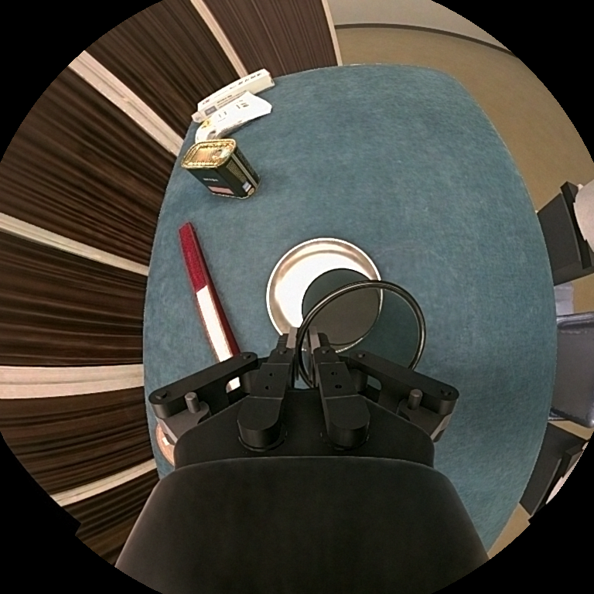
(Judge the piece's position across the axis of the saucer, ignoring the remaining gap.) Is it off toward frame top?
No

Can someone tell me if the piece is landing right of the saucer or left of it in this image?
It's landing right of it.

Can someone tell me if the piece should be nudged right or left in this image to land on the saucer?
It should be nudged left.

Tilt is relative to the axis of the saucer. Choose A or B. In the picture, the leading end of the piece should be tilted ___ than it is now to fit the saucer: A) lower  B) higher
A

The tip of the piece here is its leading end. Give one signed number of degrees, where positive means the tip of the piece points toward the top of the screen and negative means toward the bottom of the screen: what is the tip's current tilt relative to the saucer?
23

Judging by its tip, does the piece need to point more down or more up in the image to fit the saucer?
down

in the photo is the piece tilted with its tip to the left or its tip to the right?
left
